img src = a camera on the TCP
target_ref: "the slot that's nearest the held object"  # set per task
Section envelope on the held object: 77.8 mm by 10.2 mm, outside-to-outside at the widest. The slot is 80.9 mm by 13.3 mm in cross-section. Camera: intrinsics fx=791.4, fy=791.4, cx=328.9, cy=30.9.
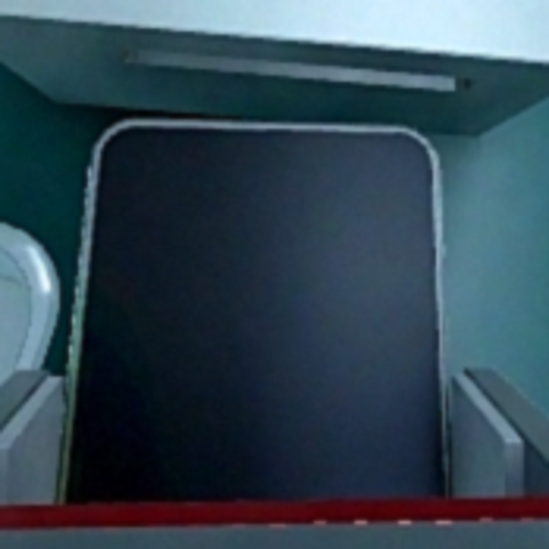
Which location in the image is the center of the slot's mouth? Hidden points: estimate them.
[298, 70]

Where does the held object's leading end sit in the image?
[269, 123]

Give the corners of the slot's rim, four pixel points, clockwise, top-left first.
[114, 47], [480, 79], [465, 91], [124, 62]

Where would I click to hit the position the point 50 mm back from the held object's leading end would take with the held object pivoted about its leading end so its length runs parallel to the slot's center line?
[247, 356]

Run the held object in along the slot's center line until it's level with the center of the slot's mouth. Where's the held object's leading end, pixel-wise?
[273, 73]

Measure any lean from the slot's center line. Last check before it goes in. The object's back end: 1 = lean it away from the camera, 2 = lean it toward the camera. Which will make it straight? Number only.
1

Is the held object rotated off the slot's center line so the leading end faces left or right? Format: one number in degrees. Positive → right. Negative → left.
-4

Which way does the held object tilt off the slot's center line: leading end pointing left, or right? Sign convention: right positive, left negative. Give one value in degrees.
-4

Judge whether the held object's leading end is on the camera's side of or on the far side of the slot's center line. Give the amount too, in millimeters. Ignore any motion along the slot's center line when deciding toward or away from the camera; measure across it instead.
Hard to tell from this view: somewhere between 4 mm to the camera's side and 10 mm to the far side. A closer look or another angle would help.
